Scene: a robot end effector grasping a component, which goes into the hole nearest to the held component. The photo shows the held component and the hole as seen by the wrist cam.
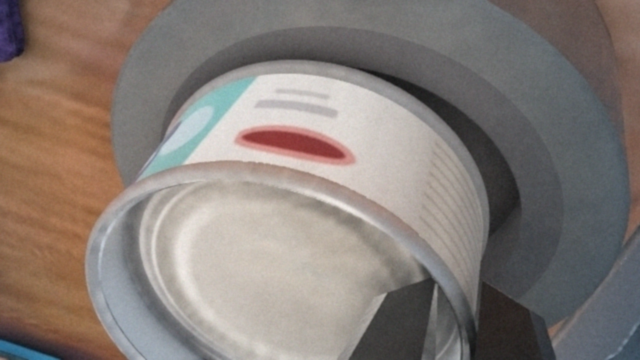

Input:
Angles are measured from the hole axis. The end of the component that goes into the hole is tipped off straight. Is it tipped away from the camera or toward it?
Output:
away
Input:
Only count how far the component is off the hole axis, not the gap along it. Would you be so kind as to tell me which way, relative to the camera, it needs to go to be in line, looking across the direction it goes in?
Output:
Away from the camera
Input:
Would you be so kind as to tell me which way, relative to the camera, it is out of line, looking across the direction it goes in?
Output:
Toward the camera
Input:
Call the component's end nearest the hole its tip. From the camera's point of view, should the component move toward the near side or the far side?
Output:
Toward the far side.
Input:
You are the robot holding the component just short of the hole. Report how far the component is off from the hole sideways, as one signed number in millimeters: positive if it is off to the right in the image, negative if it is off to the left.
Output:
-5.8 mm
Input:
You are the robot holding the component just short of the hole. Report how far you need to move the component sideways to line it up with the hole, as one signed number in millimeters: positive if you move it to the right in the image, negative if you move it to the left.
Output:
+5.8 mm
